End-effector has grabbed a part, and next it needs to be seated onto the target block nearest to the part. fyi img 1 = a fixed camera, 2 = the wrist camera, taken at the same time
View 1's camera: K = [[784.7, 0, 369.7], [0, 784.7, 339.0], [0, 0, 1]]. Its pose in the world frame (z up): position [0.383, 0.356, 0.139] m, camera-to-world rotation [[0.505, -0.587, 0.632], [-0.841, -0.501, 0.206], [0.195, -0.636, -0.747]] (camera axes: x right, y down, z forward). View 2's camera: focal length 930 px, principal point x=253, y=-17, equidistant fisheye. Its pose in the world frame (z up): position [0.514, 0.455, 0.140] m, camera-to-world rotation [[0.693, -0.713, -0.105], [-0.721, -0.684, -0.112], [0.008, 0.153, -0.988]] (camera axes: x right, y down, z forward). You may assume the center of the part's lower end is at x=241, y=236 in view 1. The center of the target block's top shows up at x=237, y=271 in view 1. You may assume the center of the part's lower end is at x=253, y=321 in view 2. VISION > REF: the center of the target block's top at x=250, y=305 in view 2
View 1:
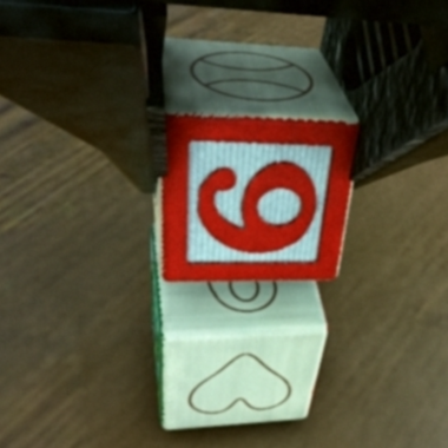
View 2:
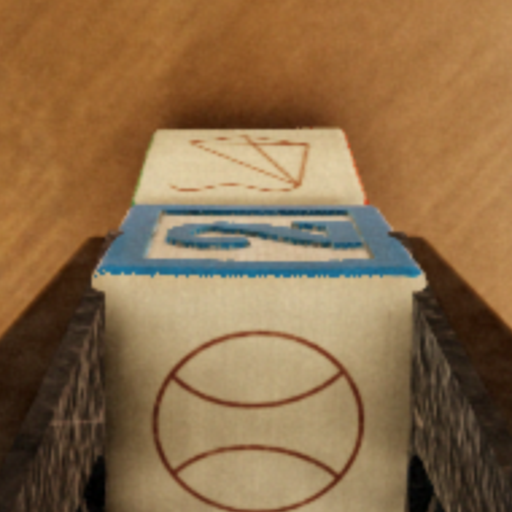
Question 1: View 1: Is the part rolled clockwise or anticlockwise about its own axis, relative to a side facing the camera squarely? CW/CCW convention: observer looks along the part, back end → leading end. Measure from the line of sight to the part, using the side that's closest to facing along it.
Anticlockwise
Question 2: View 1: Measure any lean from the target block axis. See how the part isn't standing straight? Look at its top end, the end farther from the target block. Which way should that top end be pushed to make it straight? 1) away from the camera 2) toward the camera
2
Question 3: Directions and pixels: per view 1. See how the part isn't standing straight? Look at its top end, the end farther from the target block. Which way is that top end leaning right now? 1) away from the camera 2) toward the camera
1
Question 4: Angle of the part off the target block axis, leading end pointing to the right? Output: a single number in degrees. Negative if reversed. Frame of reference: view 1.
1
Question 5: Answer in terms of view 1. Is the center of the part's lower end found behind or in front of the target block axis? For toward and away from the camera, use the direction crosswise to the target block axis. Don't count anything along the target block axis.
Behind
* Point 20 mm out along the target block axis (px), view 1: x=246, y=188
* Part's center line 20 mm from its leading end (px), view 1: x=248, y=134
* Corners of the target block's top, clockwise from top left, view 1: x=150, y=217, x=302, y=217, x=330, y=328, x=160, y=336
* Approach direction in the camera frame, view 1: [-0.20, 0.64, 0.75]
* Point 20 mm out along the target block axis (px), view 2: x=251, y=389
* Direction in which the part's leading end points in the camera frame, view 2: [-0.02, 0.03, 1.00]
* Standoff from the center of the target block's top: 7.4 mm
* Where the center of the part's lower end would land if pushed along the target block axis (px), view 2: x=252, y=294
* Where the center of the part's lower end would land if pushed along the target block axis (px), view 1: x=238, y=264
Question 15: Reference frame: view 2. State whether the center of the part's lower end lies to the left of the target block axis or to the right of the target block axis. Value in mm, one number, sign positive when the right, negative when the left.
0.3
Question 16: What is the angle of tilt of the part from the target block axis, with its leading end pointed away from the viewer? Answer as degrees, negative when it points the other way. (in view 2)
10
